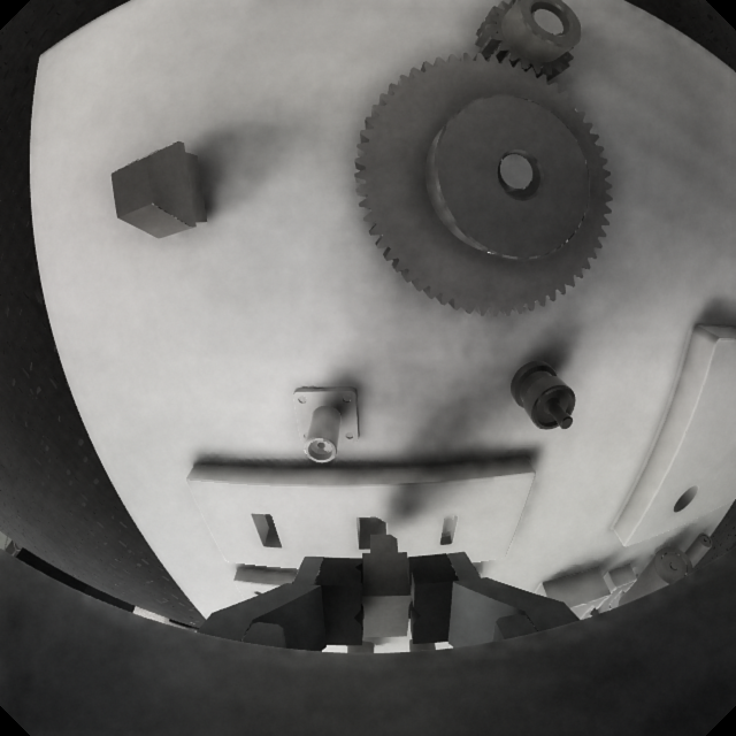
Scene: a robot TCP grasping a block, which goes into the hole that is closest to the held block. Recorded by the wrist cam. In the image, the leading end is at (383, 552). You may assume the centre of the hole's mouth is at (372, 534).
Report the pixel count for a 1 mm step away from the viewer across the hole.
1.7

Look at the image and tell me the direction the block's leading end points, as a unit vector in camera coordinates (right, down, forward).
[0.01, -0.26, 0.97]

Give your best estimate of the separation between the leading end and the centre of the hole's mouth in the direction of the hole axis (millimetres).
10.9

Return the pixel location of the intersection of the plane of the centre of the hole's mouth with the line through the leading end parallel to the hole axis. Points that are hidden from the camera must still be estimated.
(382, 527)

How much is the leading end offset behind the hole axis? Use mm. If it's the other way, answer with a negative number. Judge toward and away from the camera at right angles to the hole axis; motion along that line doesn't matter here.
-3.9

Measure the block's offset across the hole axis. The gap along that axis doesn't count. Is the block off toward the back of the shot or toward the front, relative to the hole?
Toward the front

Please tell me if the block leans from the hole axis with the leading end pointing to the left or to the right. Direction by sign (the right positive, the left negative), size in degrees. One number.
0

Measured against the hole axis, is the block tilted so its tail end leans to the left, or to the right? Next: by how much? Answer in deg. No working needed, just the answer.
0 deg

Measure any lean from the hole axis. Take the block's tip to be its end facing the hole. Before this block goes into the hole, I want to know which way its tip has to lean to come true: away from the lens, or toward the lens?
Toward the lens

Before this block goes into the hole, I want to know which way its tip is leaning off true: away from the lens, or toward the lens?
Away from the lens

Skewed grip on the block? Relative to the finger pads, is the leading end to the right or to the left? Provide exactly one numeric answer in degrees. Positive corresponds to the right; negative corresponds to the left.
0

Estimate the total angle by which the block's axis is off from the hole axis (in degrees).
9
